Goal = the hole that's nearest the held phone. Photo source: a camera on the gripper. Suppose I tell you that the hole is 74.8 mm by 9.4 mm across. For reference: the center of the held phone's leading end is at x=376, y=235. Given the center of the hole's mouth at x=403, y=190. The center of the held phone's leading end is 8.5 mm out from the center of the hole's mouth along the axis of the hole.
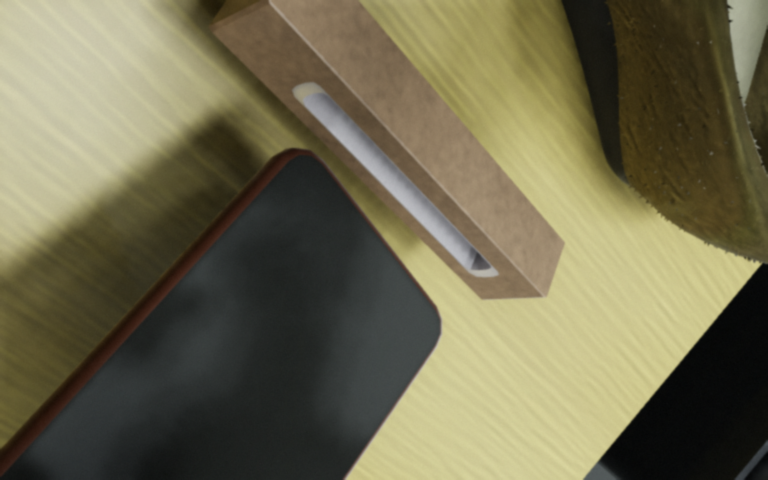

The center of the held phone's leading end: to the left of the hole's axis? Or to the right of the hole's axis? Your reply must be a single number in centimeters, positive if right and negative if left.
-0.14

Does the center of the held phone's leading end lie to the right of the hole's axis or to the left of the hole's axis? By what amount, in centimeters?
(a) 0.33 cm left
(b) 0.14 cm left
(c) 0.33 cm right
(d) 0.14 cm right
b

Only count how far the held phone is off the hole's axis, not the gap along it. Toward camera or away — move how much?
14.0 mm toward the camera.

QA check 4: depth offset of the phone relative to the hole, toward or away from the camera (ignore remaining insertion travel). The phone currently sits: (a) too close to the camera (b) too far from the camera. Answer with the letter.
b

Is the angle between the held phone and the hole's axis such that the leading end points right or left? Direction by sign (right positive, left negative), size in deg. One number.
+11.9

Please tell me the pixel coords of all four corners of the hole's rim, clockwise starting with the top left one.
x=298, y=98, x=322, y=90, x=494, y=269, x=468, y=270

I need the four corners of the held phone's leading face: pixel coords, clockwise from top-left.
x=297, y=146, x=314, y=144, x=447, y=315, x=429, y=313

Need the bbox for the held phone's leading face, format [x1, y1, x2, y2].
[297, 144, 447, 315]

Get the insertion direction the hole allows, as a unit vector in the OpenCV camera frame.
[0.37, -0.81, 0.46]

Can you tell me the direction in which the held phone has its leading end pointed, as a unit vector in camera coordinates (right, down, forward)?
[0.55, -0.71, 0.44]

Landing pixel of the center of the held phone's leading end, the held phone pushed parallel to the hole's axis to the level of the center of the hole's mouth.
x=387, y=211

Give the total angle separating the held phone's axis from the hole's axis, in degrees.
11.9°
